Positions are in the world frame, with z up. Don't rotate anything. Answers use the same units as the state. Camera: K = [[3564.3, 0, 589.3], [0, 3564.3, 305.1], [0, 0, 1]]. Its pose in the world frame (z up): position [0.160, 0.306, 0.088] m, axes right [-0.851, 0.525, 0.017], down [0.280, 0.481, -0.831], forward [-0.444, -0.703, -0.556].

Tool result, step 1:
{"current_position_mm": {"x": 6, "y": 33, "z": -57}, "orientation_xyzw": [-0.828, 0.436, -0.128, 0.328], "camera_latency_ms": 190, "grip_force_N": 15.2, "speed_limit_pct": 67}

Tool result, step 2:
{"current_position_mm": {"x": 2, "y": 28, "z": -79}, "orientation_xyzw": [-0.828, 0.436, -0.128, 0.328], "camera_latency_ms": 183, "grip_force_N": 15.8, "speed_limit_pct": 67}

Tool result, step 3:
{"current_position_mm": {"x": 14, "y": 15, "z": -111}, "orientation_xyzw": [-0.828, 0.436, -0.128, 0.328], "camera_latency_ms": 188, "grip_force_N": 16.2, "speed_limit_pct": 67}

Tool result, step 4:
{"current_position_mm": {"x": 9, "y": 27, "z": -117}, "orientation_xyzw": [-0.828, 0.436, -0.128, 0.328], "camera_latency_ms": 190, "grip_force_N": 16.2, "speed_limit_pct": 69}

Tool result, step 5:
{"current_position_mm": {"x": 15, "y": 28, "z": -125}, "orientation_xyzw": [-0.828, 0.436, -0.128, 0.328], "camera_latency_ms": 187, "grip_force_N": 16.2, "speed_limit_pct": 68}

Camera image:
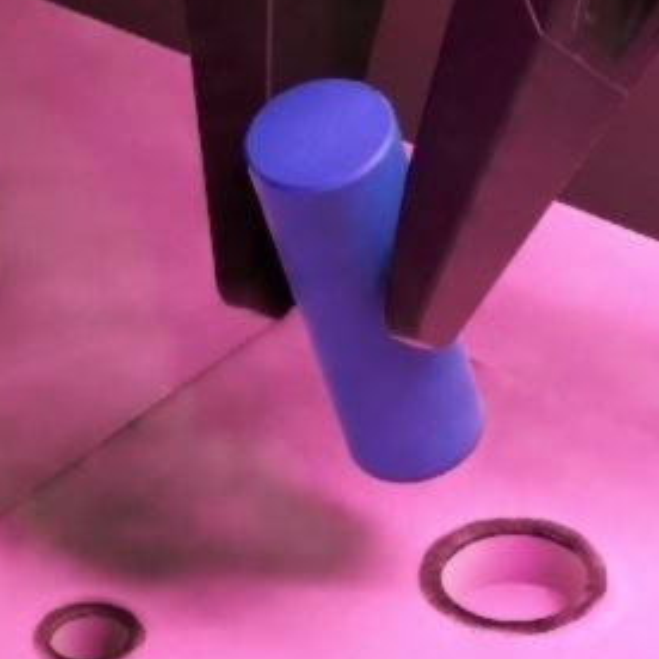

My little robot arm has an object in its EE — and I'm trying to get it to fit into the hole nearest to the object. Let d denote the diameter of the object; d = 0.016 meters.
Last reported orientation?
[-0.828, 0.436, -0.128, 0.328]
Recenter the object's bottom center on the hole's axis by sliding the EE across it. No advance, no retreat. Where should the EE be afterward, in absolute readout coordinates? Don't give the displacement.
{"x": 5, "y": 34, "z": -125}
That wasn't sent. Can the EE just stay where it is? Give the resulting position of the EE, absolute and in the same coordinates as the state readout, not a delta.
{"x": 15, "y": 28, "z": -125}
